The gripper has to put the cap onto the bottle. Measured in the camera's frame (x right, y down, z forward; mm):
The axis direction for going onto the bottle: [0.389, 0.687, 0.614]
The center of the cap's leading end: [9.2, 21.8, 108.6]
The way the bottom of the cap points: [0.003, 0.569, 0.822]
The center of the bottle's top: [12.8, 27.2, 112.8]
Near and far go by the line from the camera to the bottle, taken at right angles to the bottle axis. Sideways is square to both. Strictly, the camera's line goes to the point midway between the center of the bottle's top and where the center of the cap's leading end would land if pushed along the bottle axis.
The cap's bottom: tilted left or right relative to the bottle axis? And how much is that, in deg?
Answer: 15° left
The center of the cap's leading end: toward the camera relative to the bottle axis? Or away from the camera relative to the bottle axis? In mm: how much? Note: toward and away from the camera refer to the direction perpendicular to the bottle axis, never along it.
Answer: 0.7 mm away
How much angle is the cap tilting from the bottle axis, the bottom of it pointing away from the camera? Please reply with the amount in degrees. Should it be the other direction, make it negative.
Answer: +22
